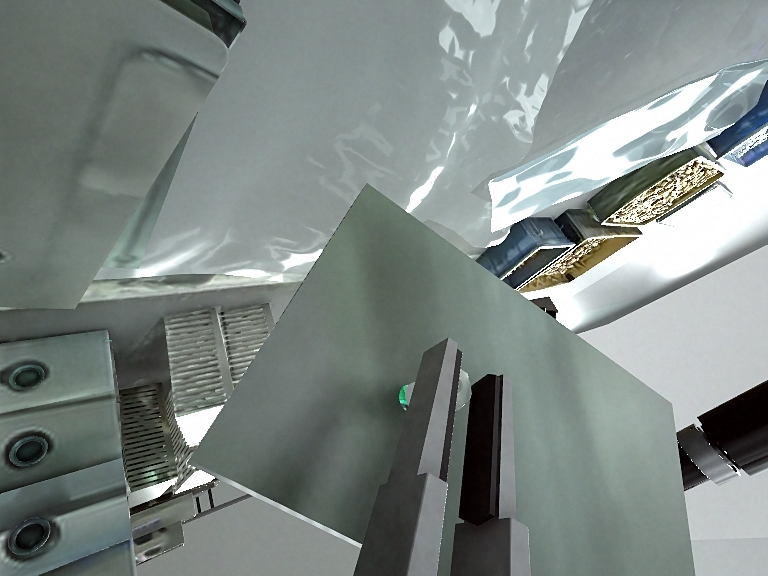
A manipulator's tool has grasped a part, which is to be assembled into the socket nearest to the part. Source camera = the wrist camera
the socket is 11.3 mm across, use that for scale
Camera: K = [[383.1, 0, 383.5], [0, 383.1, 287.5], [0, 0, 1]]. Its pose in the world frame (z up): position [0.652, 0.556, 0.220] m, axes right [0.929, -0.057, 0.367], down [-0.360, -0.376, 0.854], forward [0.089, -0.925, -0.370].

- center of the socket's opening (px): [411, 398]
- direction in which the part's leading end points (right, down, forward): [-0.52, 0.38, 0.77]
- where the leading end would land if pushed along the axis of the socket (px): [411, 398]
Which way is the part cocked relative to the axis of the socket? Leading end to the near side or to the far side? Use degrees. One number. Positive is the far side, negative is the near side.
-2
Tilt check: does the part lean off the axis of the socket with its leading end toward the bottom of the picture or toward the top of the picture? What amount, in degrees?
3° up
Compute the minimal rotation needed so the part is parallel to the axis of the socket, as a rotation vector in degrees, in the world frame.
[-3, 1, 2]
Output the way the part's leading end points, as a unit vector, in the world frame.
[-0.55, -0.82, -0.15]
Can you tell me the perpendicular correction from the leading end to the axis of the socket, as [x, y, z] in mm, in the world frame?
[0.0, 0.0, 0.1]
